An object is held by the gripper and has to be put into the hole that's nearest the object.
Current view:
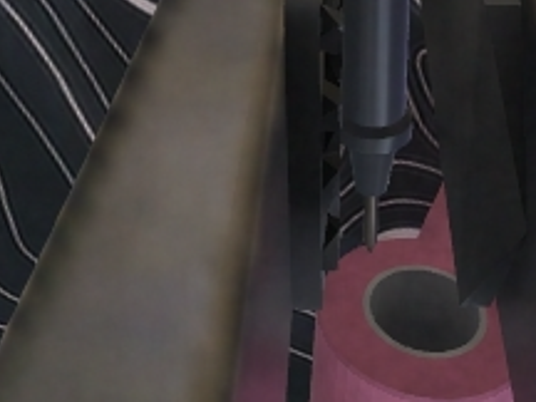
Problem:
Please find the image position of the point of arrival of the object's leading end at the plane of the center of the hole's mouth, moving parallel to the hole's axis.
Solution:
[362, 347]
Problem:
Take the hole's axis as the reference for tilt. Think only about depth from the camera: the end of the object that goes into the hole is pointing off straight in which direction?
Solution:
Away from the camera
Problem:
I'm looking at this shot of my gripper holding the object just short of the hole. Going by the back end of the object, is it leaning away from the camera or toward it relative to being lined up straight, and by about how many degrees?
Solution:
Toward the camera, 5.5°
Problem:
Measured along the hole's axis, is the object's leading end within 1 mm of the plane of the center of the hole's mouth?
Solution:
no
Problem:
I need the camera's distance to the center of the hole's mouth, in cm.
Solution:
13.3 cm
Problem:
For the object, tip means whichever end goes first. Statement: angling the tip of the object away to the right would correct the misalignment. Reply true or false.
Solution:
false
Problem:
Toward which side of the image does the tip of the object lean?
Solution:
Right
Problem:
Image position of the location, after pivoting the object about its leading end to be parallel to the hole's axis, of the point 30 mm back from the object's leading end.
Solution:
[387, 31]
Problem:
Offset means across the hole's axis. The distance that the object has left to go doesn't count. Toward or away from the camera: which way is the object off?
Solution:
Toward the camera
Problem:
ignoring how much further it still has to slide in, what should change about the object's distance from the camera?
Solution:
make it farther
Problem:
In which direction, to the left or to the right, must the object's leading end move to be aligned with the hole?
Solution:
right
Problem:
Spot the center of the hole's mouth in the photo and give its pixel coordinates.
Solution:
[424, 308]
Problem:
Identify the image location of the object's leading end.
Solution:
[369, 254]
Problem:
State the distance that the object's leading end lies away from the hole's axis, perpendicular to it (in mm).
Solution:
11.8 mm
